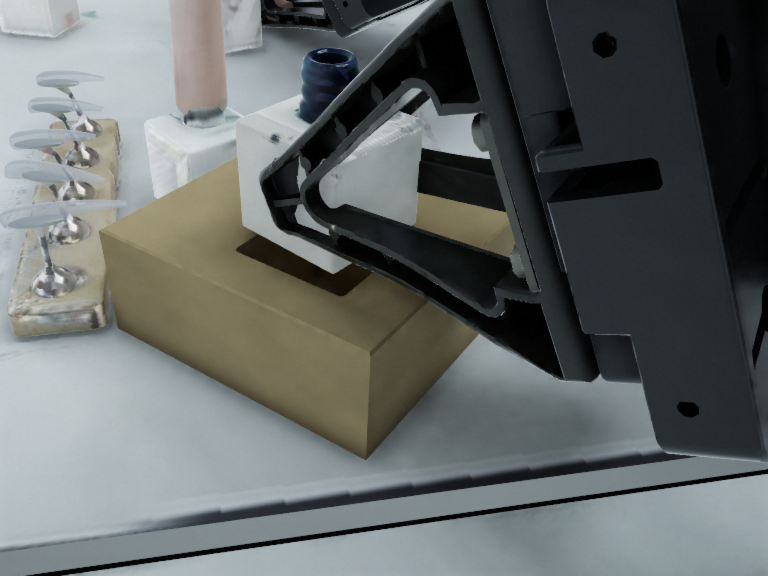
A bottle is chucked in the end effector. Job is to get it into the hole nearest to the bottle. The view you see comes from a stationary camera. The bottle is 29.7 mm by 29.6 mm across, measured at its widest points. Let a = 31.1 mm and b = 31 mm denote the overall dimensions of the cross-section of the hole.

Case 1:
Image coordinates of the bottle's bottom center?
x=330, y=226
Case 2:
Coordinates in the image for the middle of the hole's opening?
x=327, y=242
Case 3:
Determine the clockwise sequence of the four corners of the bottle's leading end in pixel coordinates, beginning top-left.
x=240, y=227, x=327, y=183, x=417, y=225, x=333, y=278
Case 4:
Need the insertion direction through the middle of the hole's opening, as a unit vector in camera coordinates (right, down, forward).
[-0.04, 0.81, 0.59]
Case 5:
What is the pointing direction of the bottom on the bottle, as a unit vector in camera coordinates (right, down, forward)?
[-0.04, 0.80, 0.59]
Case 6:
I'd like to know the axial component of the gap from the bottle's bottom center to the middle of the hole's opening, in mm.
3 mm
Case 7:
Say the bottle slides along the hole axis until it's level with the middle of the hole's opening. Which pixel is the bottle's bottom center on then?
x=330, y=237
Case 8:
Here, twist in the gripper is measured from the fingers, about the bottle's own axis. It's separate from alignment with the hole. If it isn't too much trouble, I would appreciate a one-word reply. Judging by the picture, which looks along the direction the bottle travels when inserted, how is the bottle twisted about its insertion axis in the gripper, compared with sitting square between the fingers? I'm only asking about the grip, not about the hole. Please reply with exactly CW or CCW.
CW
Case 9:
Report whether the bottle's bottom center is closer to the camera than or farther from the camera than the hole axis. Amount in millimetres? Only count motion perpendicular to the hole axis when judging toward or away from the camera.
Farther, 2 mm
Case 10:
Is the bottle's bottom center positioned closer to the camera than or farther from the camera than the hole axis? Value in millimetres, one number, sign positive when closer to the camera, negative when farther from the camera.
-2
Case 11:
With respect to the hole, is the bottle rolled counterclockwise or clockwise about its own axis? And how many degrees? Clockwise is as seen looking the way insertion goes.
Clockwise, 7 degrees
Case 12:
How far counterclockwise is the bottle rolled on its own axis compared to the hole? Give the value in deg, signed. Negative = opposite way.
-7
